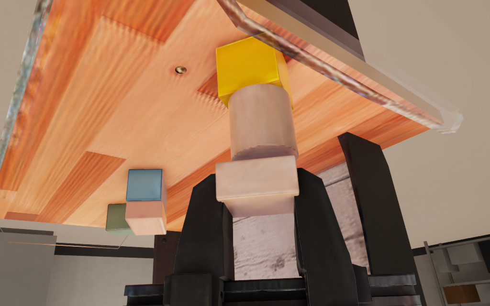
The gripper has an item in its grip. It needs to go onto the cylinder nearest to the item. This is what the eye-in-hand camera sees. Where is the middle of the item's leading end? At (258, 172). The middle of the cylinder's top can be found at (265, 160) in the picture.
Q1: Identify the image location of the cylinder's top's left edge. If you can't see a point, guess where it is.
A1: (231, 163)

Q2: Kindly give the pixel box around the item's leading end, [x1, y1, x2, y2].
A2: [214, 153, 295, 186]

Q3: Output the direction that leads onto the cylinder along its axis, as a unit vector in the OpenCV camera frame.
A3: [-0.07, -0.90, 0.43]

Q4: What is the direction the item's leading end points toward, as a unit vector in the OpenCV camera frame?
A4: [-0.05, -0.91, 0.42]

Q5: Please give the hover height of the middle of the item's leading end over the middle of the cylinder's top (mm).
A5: 7.3 mm

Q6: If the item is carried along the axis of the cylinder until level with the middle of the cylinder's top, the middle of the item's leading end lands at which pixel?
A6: (256, 155)

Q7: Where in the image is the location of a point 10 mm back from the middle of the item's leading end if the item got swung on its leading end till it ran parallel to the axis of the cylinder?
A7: (260, 195)

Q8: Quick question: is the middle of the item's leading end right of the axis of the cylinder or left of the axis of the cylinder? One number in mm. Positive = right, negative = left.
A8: -3.3

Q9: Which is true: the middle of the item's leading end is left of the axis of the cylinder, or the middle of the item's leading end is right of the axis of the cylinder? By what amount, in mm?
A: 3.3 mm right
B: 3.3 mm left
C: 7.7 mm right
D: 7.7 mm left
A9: B

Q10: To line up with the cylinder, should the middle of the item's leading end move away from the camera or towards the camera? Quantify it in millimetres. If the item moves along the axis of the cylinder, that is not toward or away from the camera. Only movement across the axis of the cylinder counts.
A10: Away, 5.4 mm

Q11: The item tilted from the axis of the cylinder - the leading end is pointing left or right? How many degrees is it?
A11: Right, 1 degree

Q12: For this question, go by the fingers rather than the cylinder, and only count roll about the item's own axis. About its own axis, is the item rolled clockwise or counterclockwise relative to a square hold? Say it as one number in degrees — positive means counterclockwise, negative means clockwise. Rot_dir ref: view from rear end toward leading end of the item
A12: 1
